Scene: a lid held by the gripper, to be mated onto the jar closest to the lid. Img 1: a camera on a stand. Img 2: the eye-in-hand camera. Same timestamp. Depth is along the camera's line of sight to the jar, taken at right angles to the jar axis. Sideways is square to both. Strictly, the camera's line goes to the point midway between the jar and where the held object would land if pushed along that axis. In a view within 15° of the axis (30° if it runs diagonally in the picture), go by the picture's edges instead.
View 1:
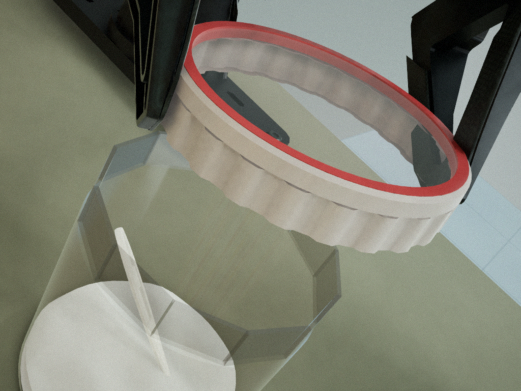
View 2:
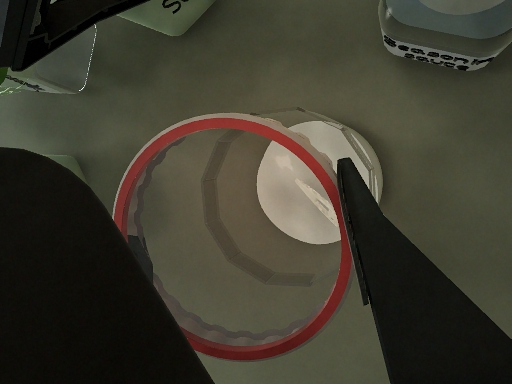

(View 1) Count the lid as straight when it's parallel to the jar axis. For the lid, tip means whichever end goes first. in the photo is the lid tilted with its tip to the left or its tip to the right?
right

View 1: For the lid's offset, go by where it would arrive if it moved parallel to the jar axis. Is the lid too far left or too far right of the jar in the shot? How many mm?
Right, 6.1 mm

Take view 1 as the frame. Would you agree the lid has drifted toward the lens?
No

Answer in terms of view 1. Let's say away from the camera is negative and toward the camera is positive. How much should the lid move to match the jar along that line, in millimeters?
+10.2 mm
